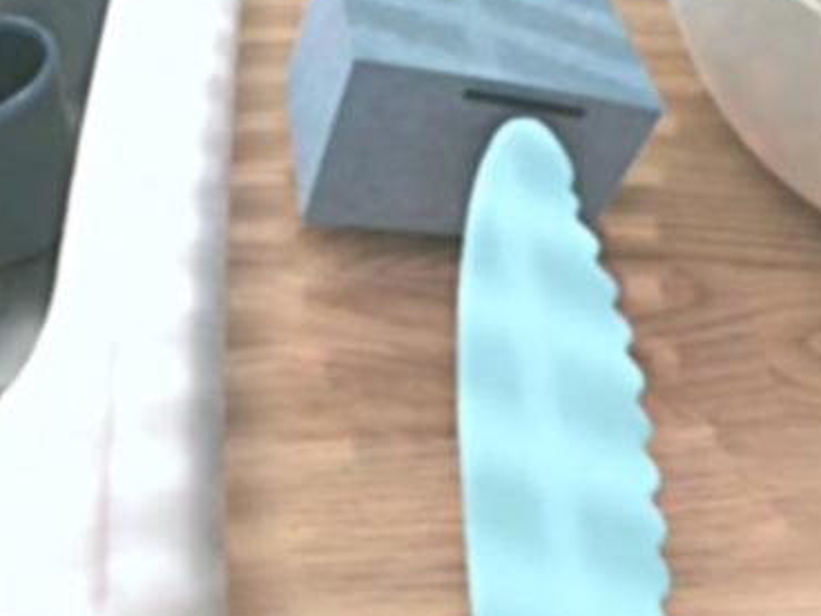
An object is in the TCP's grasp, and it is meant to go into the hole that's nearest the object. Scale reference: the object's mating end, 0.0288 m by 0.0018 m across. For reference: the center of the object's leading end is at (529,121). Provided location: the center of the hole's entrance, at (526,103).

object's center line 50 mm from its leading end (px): (536,308)
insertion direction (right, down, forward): [-0.21, -0.88, 0.43]
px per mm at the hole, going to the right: 4.5
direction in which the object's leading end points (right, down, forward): [-0.02, -0.93, 0.36]
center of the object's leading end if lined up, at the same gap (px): (532,120)
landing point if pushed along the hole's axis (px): (523,104)
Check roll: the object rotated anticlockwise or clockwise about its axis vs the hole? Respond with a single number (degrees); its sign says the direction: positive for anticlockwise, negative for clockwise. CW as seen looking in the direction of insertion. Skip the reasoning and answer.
0
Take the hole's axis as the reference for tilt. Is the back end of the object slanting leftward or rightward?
It slants leftward.
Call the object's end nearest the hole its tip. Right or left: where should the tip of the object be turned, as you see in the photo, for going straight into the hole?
left
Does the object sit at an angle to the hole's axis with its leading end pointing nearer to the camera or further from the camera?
nearer
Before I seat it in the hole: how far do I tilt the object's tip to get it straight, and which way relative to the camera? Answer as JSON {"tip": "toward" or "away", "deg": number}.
{"tip": "away", "deg": 2}
